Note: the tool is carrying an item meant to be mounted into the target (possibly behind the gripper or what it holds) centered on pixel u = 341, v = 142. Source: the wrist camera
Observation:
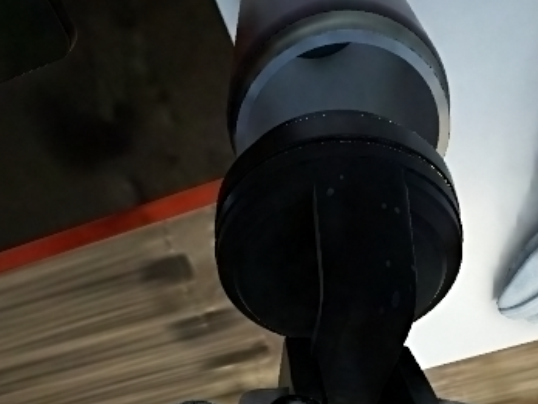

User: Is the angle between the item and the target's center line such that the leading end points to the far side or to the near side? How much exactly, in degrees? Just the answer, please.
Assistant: Near side, 10°
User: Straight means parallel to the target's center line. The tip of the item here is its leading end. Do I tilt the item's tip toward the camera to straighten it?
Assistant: No.
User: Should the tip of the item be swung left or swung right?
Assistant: It should be swung left.
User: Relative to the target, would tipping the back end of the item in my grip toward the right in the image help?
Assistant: Yes
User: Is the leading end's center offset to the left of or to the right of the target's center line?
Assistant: Left
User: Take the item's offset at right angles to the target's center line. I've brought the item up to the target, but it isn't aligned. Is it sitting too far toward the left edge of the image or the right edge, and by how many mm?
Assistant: The left edge, 6 mm
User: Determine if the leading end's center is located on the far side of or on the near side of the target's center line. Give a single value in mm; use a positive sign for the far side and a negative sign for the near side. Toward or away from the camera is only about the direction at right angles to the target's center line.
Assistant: 6
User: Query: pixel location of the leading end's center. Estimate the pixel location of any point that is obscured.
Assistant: (333, 200)
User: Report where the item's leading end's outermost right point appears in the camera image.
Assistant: (438, 183)
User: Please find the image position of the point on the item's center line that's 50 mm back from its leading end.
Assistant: (341, 316)
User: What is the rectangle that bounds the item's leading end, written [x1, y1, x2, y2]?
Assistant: [230, 109, 438, 270]
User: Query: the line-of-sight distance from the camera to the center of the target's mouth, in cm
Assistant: 23.8 cm
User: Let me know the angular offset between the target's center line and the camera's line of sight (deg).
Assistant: 26°
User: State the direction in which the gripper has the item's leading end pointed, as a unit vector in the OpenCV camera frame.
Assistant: [0.01, -0.77, 0.64]
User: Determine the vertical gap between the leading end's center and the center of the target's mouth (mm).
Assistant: 28 mm
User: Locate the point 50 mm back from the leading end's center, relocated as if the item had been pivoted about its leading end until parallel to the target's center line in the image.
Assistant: (347, 293)
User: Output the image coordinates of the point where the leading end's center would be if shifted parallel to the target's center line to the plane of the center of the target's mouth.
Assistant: (327, 161)
